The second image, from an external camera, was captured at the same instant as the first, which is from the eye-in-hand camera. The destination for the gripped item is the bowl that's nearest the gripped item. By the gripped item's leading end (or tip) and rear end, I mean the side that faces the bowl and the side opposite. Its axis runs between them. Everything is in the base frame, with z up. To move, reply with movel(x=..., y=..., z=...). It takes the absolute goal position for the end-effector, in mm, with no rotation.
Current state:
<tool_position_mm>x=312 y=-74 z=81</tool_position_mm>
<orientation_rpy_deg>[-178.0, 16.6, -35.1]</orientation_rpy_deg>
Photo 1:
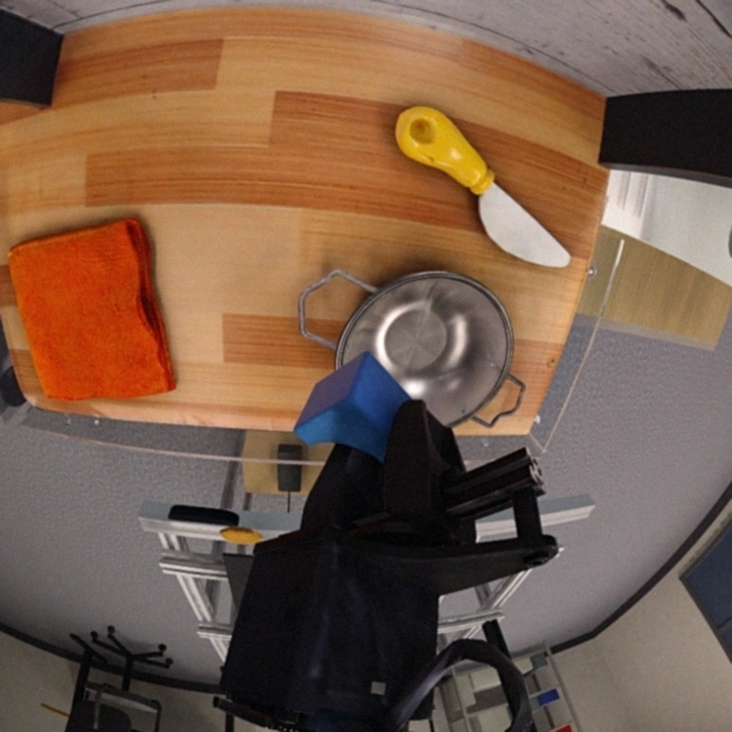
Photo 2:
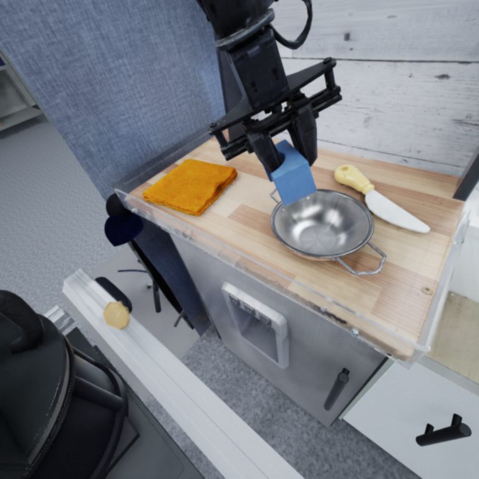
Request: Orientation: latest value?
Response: [-178.0, 16.6, -35.1]
